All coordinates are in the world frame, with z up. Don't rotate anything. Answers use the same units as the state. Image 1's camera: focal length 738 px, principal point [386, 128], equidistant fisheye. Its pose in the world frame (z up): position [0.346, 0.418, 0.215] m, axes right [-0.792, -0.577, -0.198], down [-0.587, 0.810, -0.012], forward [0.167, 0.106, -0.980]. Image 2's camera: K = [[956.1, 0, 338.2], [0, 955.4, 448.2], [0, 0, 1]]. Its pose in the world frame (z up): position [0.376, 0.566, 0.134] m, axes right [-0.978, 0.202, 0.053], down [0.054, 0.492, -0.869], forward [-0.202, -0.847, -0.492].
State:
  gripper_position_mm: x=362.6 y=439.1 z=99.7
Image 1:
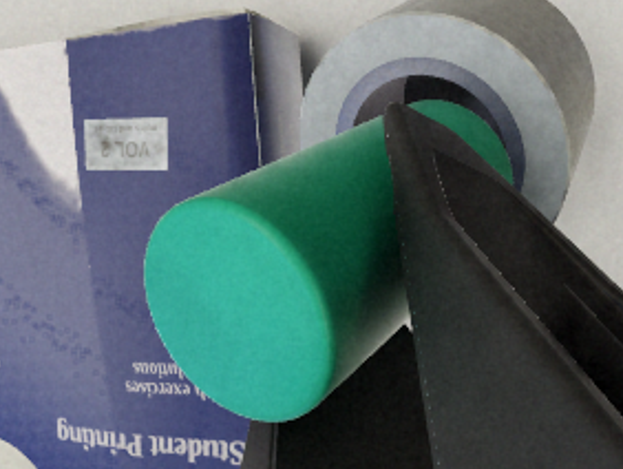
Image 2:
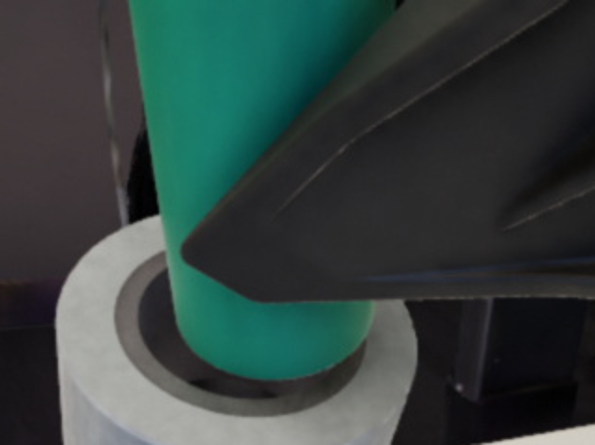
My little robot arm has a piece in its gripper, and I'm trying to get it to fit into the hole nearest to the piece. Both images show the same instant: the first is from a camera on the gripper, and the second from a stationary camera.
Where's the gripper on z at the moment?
99.7 mm
